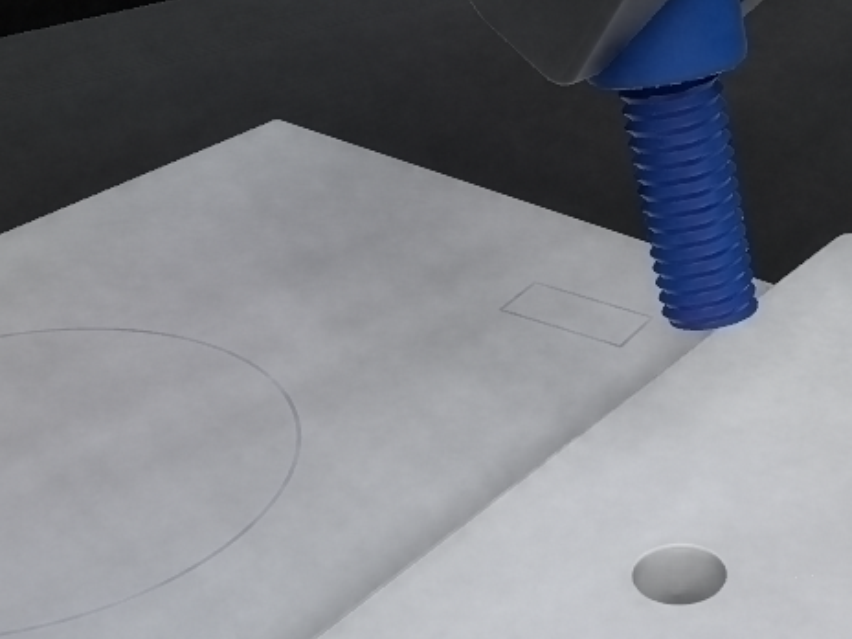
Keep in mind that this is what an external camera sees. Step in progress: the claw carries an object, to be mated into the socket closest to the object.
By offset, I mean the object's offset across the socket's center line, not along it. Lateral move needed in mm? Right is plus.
-3 mm

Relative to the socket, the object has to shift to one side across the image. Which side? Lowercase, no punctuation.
left

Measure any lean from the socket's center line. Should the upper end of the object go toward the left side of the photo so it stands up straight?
No

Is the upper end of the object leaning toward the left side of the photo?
Yes

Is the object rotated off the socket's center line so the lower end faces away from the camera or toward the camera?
Toward

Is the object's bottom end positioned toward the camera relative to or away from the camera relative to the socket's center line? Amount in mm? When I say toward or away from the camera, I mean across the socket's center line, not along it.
Toward, 1 mm

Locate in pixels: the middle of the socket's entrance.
[679, 573]

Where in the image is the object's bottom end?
[711, 312]

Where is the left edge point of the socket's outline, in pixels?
[632, 573]

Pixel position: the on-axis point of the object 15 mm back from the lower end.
[677, 136]

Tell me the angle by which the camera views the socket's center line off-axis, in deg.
50 deg

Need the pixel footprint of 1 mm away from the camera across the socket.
6.5

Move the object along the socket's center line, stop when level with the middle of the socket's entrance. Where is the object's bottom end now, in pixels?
[712, 576]
